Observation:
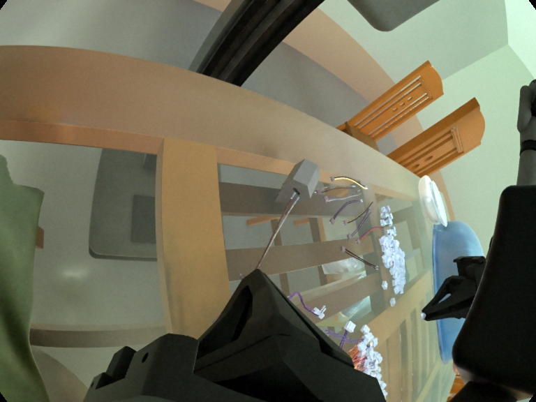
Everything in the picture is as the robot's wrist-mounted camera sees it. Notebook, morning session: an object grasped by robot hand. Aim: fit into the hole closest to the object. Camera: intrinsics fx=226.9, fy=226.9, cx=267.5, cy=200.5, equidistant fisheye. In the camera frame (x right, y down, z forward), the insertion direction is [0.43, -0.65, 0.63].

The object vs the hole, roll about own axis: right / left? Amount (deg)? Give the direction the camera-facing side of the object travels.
Hard to tell from this view: somewhere between 8° left and 35° right. I'd look again from closer, or from another side.

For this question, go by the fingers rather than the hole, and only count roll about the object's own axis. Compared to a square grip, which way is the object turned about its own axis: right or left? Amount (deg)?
Can't tell exactly from this view: probably between 6° left and 36° right. A closer look or another angle would help.

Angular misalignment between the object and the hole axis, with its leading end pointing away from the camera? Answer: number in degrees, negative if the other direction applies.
-7

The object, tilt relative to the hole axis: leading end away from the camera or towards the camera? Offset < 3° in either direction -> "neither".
towards

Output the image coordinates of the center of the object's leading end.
(296, 194)

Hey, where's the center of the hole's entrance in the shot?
(296, 191)

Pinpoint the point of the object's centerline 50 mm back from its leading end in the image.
(267, 246)

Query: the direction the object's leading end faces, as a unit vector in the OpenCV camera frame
[0.46, -0.71, 0.54]

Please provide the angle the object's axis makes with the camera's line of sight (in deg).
52°

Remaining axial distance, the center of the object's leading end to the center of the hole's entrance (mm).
2.8 mm

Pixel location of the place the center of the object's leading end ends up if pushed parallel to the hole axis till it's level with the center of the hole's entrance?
(298, 192)
